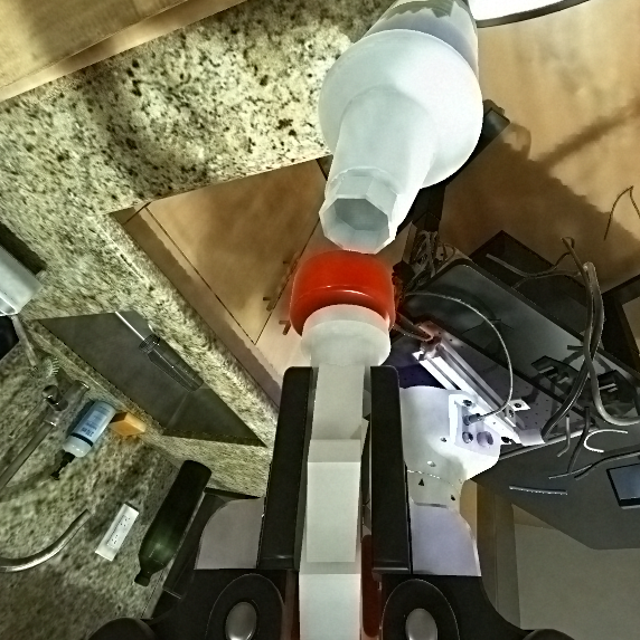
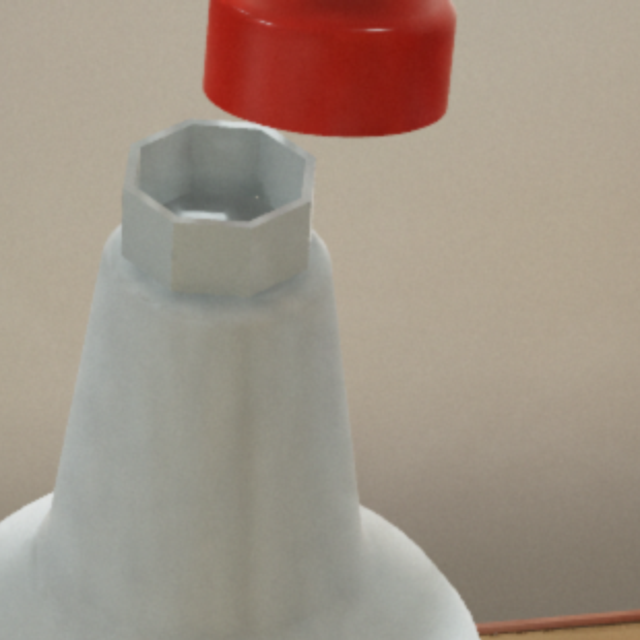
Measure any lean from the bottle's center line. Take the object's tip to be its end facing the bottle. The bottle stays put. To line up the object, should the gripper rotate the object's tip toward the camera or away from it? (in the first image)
Rotate the tip 4° toward the camera.
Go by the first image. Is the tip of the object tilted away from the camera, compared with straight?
Yes
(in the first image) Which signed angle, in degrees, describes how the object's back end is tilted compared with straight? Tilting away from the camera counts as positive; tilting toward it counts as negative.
-4°
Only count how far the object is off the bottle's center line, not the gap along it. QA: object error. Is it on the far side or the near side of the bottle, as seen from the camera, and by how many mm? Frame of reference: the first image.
Far side, 13.8 mm
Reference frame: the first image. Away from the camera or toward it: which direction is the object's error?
Away from the camera.
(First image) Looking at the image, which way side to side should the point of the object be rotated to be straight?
Right
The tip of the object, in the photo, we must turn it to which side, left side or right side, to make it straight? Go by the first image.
right
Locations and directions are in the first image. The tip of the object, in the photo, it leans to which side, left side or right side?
left
